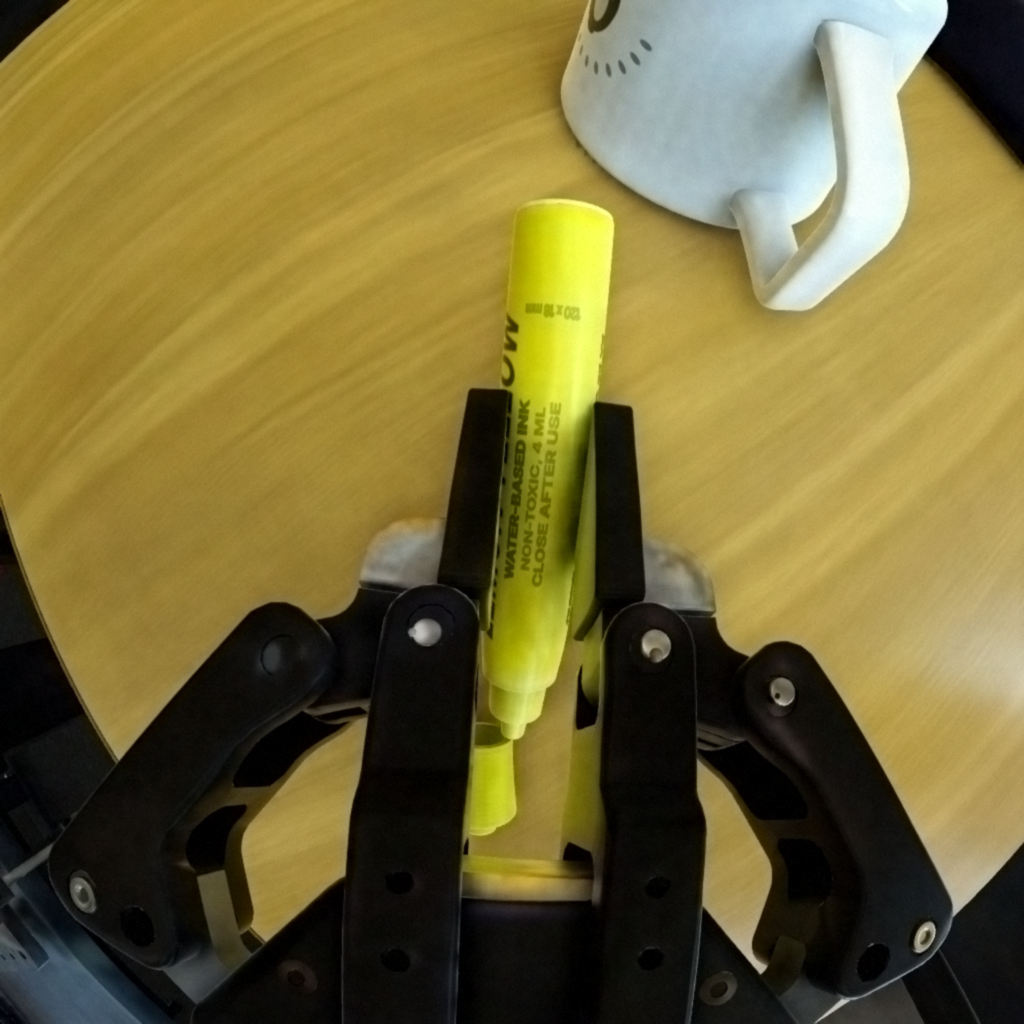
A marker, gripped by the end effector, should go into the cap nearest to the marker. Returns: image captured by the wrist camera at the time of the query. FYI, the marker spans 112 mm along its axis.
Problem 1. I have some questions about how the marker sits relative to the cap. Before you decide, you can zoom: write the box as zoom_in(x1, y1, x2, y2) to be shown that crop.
zoom_in(440, 640, 620, 820)
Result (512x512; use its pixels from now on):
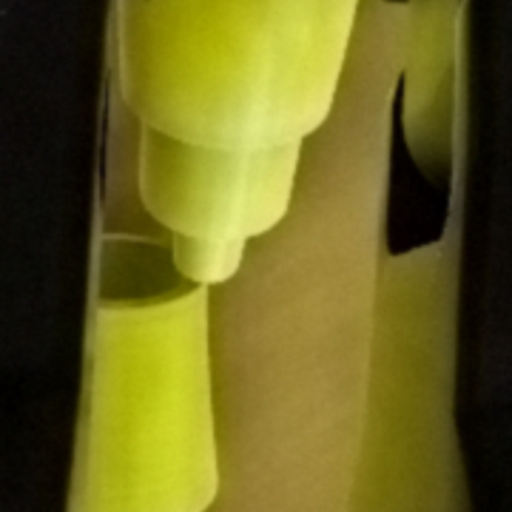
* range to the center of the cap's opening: 12.7 cm
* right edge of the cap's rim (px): (190, 270)
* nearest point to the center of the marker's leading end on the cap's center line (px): (113, 262)
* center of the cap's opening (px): (113, 268)
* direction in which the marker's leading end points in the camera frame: [-0.09, 0.96, 0.26]
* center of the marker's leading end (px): (203, 281)
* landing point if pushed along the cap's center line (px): (203, 287)
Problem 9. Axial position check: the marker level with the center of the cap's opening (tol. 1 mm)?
yes
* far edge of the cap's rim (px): (116, 239)
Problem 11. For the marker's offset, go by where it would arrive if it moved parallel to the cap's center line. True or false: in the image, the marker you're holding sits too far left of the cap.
False
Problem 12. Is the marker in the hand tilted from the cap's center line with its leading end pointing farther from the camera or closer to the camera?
farther
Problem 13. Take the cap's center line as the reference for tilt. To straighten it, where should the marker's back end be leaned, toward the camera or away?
It should be leaned away from the camera.
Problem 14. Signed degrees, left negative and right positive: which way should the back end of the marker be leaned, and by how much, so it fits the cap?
-3°
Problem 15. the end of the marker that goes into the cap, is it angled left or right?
left
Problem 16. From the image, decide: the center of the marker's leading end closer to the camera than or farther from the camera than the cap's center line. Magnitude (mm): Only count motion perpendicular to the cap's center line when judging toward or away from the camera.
3.4 mm closer
